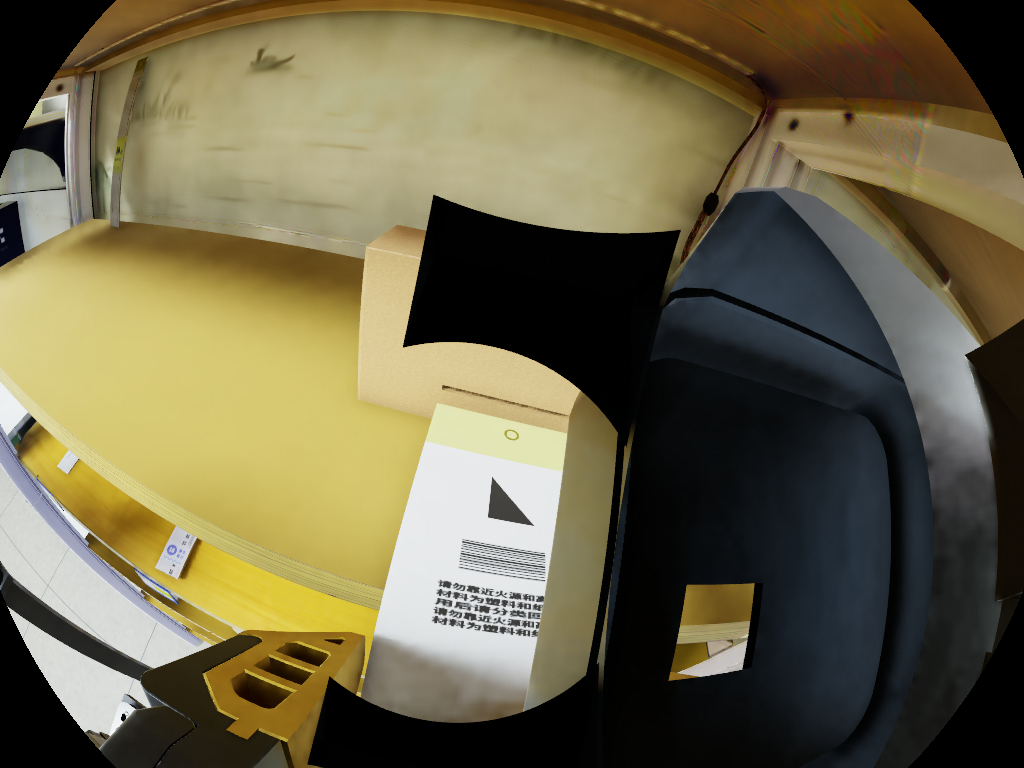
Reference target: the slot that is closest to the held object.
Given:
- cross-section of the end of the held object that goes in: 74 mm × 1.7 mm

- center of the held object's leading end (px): [512, 421]
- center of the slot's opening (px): [513, 404]
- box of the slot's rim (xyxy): [441, 384, 583, 423]
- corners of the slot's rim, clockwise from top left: [442, 384], [583, 418], [580, 423], [441, 389]
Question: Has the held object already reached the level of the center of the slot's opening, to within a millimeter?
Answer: no
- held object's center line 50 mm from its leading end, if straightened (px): [505, 506]
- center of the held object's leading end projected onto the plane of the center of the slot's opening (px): [513, 400]
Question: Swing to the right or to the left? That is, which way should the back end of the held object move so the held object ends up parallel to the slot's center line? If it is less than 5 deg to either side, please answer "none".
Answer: none
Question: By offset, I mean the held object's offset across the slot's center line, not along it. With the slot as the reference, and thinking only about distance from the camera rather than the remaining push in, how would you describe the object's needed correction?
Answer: Further from the camera
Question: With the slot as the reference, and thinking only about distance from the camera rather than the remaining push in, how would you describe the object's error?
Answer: Closer to the camera than the target
